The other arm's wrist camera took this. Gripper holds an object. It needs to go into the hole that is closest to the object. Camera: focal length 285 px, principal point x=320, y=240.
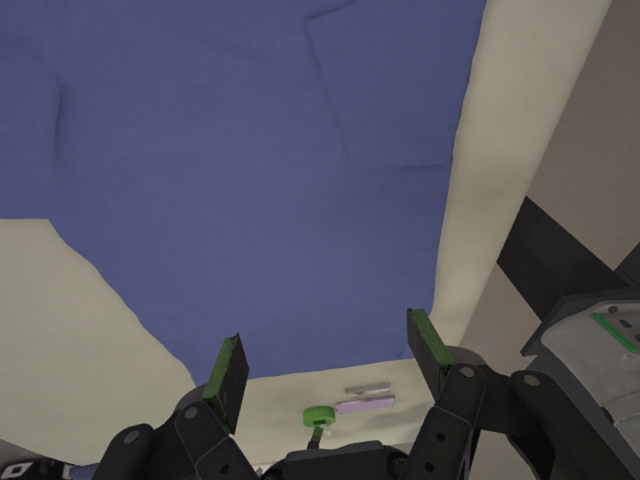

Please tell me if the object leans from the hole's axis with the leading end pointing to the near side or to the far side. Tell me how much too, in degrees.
0°
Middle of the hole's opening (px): x=319, y=422
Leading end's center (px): x=324, y=425
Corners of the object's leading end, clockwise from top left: x=319, y=424, x=329, y=423, x=329, y=426, x=319, y=428
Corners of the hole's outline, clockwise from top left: x=312, y=421, x=325, y=419, x=325, y=423, x=313, y=425
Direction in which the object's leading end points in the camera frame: [-0.11, -0.66, 0.74]
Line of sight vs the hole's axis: 74°
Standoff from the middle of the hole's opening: 8.0 mm
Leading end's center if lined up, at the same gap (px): x=319, y=425
